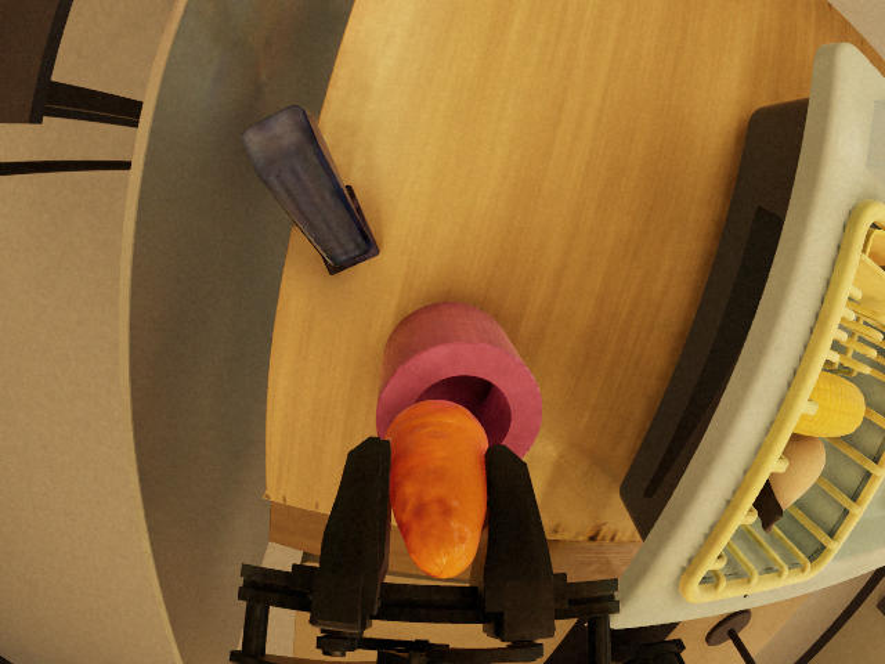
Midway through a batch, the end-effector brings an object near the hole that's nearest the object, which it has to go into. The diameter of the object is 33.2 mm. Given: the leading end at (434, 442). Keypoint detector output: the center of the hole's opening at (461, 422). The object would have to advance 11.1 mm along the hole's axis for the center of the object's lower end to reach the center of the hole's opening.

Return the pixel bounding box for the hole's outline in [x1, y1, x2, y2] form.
[409, 375, 511, 463]
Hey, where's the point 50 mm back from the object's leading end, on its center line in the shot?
(442, 543)
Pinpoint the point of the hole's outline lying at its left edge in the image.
(410, 430)
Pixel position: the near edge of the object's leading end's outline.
(426, 398)
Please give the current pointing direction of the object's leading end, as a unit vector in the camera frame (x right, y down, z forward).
[-0.05, -0.25, 0.97]
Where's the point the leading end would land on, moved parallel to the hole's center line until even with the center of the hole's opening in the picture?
(432, 424)
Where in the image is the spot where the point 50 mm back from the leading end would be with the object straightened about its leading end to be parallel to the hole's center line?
(449, 554)
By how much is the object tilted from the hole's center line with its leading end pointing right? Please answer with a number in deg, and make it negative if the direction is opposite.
1.1
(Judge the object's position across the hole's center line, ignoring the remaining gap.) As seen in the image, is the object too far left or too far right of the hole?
Too far left
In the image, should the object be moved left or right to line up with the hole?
Right
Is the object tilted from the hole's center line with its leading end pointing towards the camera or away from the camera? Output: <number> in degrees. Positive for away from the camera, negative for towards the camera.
4.5
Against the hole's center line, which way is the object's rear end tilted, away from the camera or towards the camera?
towards
